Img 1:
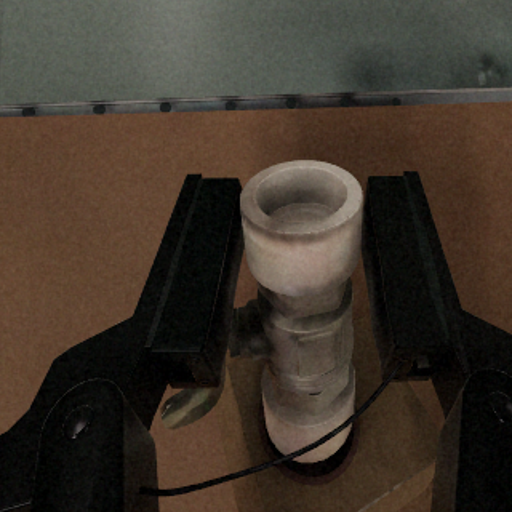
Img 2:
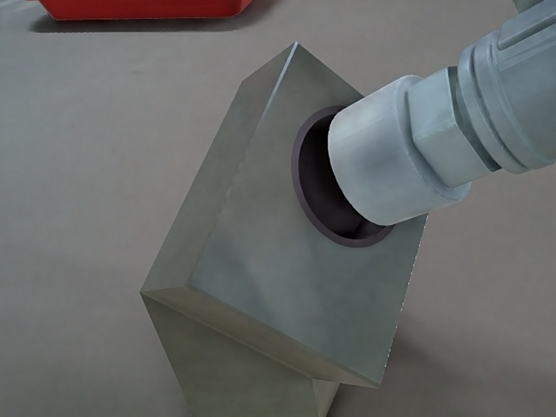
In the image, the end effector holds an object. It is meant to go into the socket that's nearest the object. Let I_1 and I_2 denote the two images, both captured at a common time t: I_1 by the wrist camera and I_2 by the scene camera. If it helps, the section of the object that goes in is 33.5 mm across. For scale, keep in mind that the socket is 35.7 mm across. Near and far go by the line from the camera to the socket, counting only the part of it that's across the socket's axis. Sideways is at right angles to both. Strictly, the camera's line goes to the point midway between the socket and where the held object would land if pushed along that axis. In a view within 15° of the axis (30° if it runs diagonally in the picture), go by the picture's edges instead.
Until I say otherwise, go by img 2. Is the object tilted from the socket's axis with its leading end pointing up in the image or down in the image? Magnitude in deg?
Down, 4°
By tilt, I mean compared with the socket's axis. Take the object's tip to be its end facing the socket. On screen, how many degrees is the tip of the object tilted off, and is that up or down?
4°, down
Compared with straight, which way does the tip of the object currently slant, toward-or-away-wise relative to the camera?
Toward the camera
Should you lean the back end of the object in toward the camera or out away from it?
toward
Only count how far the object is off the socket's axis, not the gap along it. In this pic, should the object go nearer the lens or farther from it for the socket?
Nearer
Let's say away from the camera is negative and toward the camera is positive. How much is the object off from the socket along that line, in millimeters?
-1.4 mm
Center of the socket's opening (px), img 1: (309,417)
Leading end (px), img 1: (309,408)
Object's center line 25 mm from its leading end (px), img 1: (308,366)
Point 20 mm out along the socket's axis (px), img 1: (322,385)
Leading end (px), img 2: (369,166)
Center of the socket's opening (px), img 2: (351,175)
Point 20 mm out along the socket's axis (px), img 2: (403,158)
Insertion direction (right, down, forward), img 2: [-0.53, 0.17, 0.83]
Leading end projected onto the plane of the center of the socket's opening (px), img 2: (354,171)
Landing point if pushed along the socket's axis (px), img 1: (305,418)
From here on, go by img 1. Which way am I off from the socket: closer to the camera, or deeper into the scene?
Closer to the camera.
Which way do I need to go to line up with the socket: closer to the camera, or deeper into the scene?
Deeper into the scene.
